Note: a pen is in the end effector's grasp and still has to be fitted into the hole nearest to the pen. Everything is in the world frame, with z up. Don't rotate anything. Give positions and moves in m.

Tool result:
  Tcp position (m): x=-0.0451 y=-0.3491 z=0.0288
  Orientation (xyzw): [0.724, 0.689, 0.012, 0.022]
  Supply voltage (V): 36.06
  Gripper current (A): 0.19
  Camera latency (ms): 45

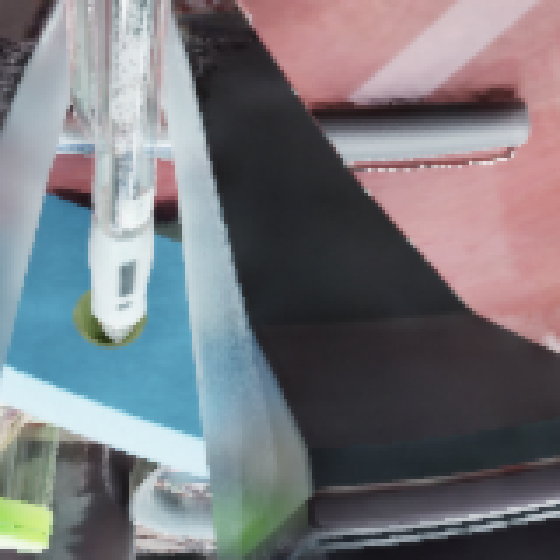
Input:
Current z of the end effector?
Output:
0.0288

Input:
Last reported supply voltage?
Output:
36.06 V

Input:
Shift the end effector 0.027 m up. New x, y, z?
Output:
x=-0.0451 y=-0.3491 z=0.0558
